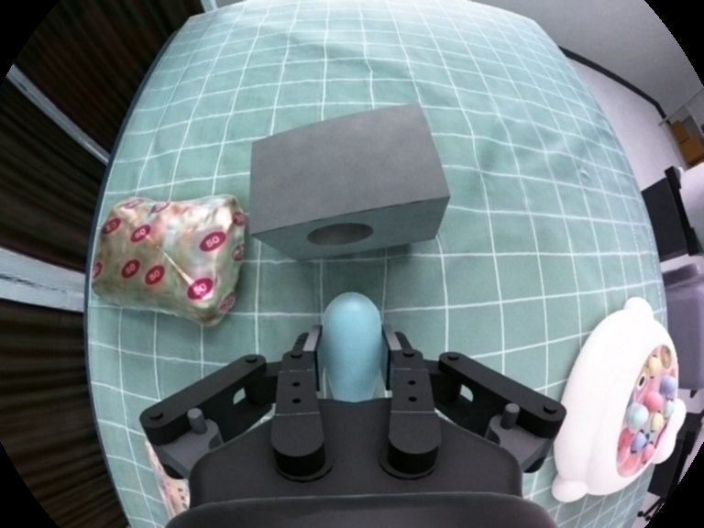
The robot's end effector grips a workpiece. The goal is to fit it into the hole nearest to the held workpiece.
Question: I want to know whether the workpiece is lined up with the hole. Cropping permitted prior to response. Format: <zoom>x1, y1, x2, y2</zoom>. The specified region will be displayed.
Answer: <zoom>180, 190, 470, 480</zoom>
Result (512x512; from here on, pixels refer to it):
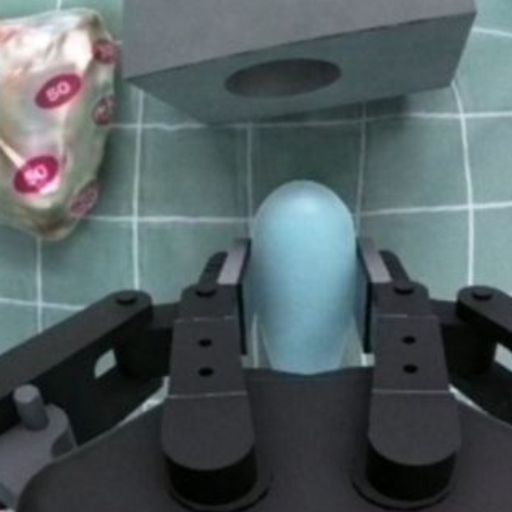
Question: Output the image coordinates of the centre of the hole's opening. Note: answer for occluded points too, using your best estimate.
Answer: (283, 80)
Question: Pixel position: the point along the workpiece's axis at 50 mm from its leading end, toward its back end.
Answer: (305, 342)
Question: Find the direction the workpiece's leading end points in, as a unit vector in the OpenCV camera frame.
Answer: [-0.02, -0.99, 0.17]
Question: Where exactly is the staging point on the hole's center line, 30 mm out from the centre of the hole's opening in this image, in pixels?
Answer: (294, 175)
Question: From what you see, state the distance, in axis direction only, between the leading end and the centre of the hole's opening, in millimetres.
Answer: 31.5 mm
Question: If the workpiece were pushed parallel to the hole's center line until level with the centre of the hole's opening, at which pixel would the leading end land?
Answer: (289, 82)
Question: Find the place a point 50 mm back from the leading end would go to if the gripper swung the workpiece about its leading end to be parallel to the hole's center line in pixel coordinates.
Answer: (322, 343)
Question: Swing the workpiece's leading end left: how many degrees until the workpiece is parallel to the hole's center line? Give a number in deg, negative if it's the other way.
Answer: +6
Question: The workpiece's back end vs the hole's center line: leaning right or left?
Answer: Left
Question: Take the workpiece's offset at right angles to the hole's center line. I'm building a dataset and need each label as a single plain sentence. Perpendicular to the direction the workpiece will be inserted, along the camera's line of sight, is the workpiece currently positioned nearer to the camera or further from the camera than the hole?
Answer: It is positioned further from the camera.
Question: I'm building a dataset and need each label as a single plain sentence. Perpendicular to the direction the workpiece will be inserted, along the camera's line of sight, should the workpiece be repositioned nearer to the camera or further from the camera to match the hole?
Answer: It should be repositioned nearer to the camera.
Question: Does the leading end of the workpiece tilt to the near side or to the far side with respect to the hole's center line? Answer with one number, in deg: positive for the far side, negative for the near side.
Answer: -3
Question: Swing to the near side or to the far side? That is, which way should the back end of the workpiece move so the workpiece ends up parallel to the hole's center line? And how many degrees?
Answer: Near side, 3 deg
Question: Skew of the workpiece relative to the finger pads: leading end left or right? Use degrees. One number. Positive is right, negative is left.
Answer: -1
